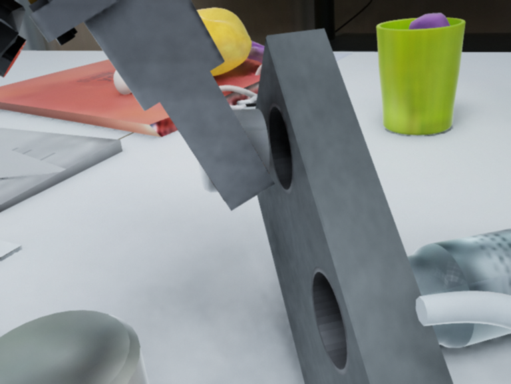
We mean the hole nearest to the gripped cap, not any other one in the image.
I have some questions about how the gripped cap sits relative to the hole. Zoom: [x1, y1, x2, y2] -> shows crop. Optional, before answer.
[190, 80, 360, 250]
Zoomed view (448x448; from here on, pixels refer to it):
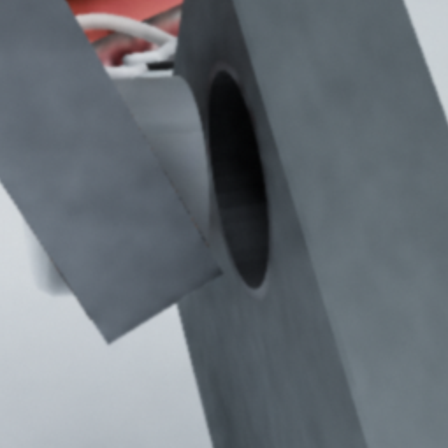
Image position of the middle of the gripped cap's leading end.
(181, 182)
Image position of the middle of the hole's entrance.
(236, 180)
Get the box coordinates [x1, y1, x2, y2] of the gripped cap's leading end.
[158, 75, 209, 286]
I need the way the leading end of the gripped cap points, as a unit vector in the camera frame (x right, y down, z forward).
[0.97, -0.08, 0.22]
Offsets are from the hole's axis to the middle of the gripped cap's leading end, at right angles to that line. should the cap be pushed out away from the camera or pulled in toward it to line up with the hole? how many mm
pulled in toward the camera, 3 mm
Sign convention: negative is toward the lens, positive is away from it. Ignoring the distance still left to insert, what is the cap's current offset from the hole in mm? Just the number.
3
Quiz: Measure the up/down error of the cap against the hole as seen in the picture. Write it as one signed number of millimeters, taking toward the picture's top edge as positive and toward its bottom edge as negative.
+1 mm
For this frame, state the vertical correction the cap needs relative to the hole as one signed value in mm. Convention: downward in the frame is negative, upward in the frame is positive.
-1 mm
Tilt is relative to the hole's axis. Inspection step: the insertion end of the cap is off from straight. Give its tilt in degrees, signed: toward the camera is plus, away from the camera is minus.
-3°
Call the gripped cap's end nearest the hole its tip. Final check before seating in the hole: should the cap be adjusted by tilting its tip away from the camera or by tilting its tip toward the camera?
It should be adjusted by tilting its tip 3° toward the camera.
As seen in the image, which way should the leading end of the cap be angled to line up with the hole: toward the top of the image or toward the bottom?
top
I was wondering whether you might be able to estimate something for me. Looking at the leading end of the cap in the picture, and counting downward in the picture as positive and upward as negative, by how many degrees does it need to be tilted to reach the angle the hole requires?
-5°
